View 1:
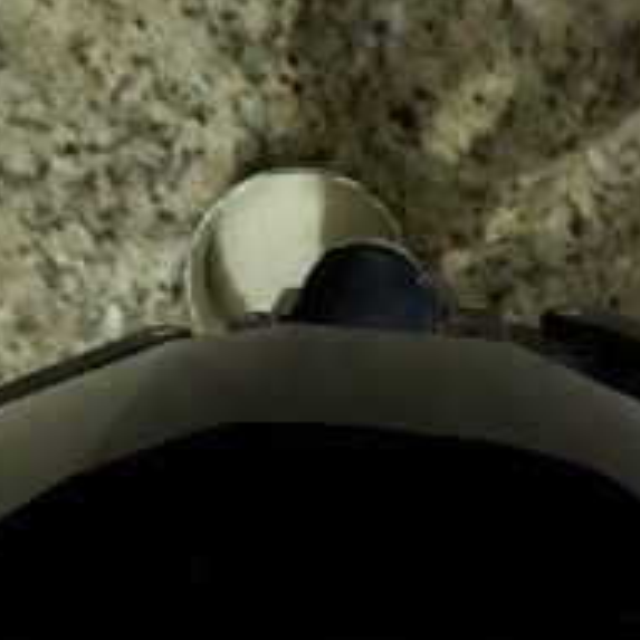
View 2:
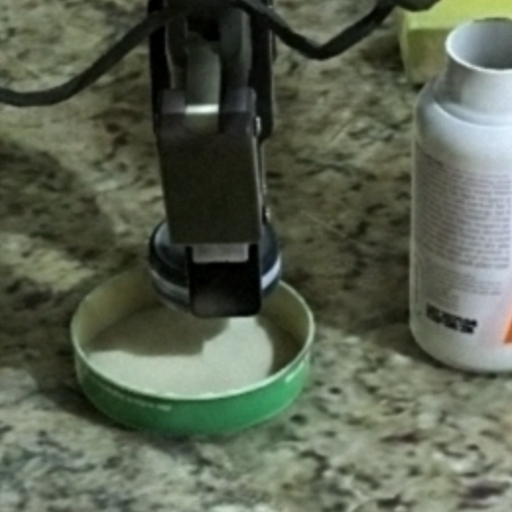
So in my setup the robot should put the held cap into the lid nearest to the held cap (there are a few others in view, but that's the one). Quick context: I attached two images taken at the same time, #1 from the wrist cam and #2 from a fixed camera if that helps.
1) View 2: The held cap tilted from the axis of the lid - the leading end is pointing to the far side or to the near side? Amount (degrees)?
far side, 4 degrees

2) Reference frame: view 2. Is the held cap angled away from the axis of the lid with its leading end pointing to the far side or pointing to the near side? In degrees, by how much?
far side, 4 degrees

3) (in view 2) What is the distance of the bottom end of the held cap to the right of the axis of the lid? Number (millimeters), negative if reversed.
7.2

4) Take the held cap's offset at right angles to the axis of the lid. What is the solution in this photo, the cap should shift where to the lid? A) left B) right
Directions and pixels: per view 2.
A

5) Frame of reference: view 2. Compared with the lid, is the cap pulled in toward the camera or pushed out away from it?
Pushed out

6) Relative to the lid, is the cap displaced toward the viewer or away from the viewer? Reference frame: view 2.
Away from the viewer
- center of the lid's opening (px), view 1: (299, 281)
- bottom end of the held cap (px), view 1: (366, 298)
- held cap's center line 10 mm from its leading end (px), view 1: (365, 307)
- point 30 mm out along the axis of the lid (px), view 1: (290, 310)
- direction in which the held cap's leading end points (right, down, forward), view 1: [0.05, -0.14, 0.99]
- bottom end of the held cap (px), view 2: (215, 277)
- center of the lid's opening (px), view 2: (192, 326)
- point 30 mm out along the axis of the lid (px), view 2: (190, 243)
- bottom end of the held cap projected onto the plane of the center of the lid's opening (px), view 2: (215, 287)
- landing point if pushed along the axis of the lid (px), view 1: (365, 295)

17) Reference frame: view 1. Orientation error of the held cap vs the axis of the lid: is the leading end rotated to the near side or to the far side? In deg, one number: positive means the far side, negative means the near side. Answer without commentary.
1

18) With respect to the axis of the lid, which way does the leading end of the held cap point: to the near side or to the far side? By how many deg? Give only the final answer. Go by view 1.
far side, 1 degree
